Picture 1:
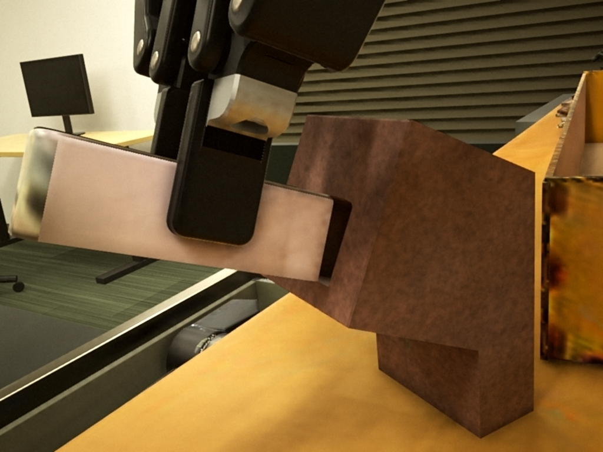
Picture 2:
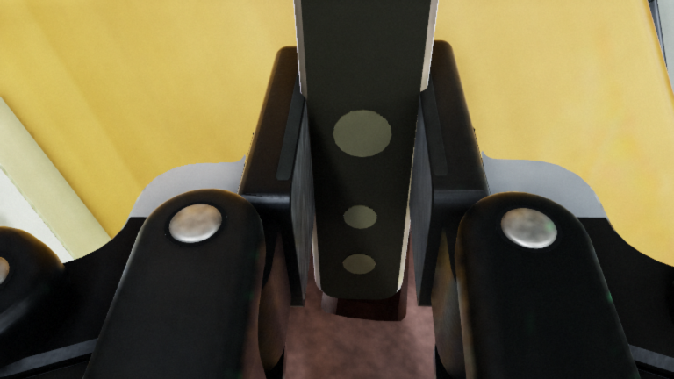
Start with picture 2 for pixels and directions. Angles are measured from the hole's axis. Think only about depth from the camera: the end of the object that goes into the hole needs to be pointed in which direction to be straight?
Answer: Away from the camera
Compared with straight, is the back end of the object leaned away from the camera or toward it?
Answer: Away from the camera
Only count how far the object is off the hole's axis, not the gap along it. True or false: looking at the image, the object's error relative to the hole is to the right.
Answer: False
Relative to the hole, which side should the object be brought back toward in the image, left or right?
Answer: Right
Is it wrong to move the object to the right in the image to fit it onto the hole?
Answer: No
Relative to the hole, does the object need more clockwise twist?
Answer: Yes.
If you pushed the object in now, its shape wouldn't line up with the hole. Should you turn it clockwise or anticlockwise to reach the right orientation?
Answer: Turn it clockwise.
